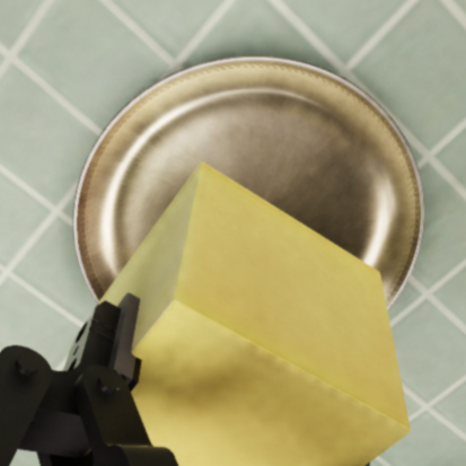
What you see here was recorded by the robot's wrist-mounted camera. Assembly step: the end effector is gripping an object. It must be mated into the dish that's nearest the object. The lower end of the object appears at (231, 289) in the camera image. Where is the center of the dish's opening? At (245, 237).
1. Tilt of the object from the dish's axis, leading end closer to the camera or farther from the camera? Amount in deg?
7° closer
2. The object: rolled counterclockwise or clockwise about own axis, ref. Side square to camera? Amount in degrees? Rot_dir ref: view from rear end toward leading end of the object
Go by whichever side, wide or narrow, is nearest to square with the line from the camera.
31° clockwise
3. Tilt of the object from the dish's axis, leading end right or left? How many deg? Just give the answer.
5° right
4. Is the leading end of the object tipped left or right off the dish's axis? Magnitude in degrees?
5° right
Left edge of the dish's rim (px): (81, 252)
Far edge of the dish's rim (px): (254, 371)
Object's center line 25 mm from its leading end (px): (227, 336)
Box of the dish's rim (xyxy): [79, 63, 417, 371]
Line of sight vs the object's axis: 37°
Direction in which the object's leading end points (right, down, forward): [0.11, -0.64, 0.76]
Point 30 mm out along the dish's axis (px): (249, 274)
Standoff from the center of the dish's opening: 40.2 mm
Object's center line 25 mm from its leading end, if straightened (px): (233, 328)
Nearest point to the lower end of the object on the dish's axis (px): (250, 288)
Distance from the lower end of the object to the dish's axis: 6.6 mm
